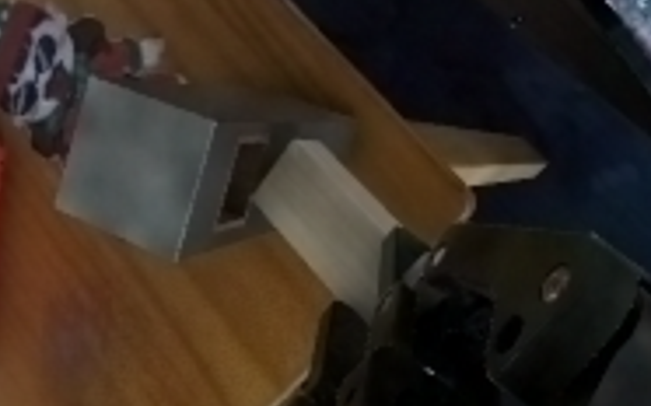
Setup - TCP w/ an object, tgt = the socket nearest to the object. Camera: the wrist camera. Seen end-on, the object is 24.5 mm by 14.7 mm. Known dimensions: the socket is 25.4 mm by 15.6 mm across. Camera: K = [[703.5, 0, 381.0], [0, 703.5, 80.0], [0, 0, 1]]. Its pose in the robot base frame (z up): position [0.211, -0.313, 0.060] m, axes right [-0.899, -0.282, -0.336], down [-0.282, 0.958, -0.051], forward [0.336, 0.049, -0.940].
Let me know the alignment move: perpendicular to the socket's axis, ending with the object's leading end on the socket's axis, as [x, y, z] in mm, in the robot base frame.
[0.0, 5.5, 13.4]
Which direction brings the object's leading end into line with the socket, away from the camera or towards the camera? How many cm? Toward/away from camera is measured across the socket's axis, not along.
Can't tell exactly from this view: probably between 2.00 cm towards and 1.00 cm towards. I'd look again from closer, or from another side.
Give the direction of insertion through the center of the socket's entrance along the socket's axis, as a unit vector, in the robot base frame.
[1.00, 0.00, 0.00]
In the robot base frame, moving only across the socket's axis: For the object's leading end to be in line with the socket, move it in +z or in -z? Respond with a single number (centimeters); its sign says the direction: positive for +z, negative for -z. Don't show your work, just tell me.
1.34
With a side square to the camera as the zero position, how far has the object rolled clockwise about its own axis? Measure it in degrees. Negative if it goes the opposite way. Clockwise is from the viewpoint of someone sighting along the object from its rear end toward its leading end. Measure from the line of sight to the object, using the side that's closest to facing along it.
-25
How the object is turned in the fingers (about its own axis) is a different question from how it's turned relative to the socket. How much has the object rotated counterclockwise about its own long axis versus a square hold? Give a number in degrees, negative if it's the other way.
1
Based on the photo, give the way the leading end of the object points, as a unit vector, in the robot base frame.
[0.92, -0.37, -0.15]
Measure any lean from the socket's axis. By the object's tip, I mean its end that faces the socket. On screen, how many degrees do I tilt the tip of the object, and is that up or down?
23°, down
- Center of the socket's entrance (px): (242, 182)
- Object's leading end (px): (284, 168)
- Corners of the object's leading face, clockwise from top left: (292, 137), (318, 140), (277, 196), (249, 198)
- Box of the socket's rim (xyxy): [216, 141, 266, 225]
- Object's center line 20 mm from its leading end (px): (324, 211)
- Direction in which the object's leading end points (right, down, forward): [-0.67, -0.60, 0.43]
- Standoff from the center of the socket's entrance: 0.62 cm
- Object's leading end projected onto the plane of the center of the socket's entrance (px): (268, 162)
